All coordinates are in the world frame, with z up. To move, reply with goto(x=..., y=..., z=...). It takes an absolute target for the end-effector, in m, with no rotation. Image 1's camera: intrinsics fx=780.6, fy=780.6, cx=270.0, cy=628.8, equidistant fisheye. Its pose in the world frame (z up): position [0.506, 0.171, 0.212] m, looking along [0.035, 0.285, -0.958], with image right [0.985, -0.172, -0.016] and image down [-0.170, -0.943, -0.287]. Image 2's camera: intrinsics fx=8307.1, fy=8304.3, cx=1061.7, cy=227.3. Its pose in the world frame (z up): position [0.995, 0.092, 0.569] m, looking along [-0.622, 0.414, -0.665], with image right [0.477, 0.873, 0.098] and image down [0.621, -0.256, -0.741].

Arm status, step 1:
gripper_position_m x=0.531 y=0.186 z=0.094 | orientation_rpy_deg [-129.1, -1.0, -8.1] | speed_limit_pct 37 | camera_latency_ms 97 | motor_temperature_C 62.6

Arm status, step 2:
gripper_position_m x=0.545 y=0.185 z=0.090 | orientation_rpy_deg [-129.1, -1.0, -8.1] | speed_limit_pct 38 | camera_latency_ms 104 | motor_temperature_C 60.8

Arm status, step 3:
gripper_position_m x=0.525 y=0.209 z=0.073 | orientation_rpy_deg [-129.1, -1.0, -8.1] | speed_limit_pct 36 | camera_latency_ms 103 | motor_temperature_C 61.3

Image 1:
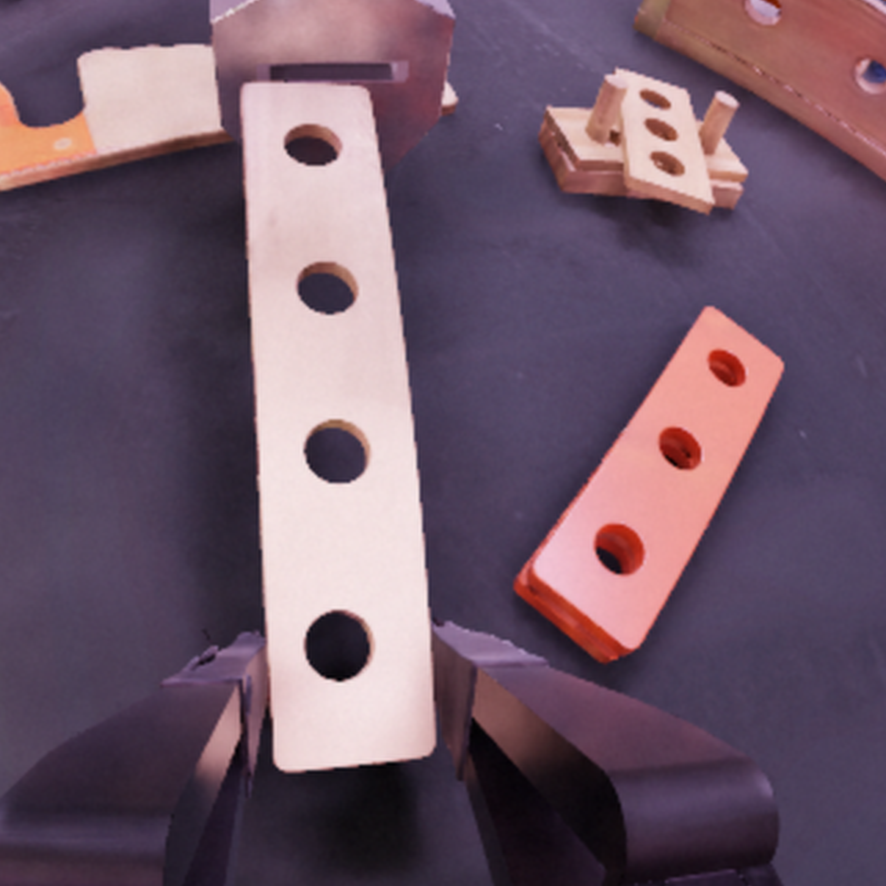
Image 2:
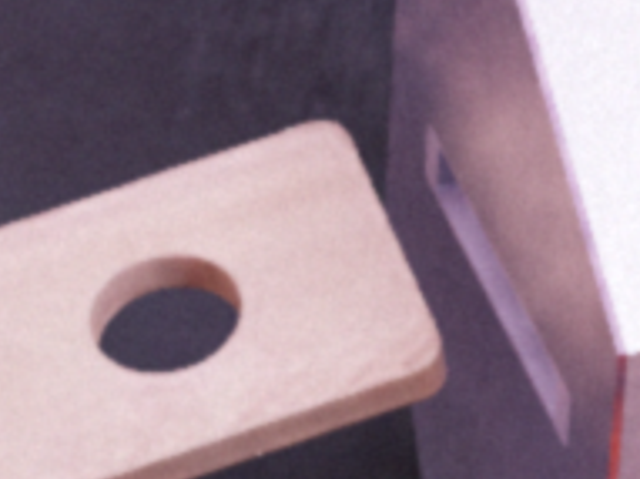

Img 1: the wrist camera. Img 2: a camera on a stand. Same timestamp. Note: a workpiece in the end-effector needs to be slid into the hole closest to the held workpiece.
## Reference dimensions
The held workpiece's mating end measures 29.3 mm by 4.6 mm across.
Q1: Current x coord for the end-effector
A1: 0.525
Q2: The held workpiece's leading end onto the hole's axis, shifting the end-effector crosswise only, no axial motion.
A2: goto(x=0.532, y=0.208, z=0.074)
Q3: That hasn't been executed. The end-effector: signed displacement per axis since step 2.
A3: x=-0.020 y=0.024 z=-0.017
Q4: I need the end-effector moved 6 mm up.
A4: goto(x=0.525, y=0.209, z=0.079)
